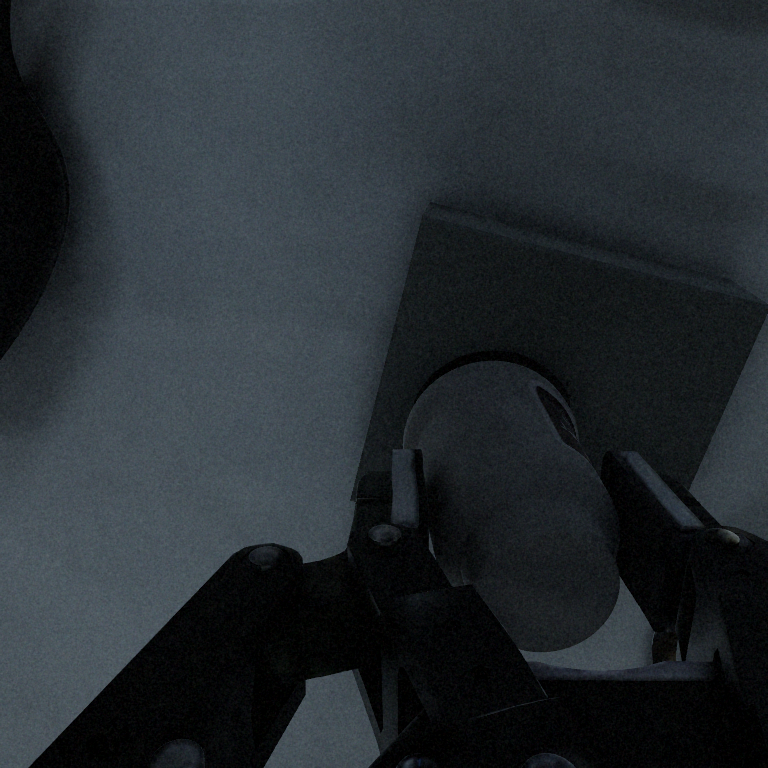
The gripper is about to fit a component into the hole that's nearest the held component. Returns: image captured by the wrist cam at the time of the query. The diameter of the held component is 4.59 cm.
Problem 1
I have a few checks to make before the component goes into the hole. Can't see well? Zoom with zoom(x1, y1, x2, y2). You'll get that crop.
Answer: zoom(220, 220, 650, 650)
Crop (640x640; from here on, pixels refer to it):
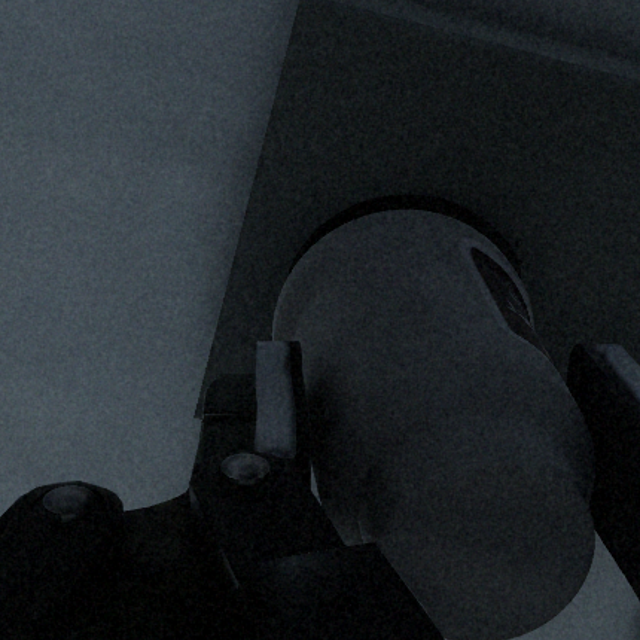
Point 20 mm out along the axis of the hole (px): (405, 357)
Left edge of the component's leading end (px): (271, 338)
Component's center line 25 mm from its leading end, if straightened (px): (399, 394)
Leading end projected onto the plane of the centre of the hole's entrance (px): (397, 301)

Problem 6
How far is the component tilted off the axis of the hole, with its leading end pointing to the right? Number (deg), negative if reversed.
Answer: -7

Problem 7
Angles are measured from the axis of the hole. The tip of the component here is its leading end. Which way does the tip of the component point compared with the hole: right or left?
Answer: Left
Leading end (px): (398, 329)

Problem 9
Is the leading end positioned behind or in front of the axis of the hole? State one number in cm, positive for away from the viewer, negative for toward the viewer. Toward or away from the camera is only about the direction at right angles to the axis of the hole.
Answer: -0.22
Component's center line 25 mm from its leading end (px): (419, 389)
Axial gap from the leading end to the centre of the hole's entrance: 1.30 cm

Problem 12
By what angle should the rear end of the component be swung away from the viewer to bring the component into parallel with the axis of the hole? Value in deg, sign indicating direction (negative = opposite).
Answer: 2

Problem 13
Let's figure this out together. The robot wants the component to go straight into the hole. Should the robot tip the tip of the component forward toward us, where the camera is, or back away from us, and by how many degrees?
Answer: Forward toward us, 2 degrees.
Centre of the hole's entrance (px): (403, 312)

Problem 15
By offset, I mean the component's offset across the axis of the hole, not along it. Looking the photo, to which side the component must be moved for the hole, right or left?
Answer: Right
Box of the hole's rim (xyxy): [282, 194, 528, 420]
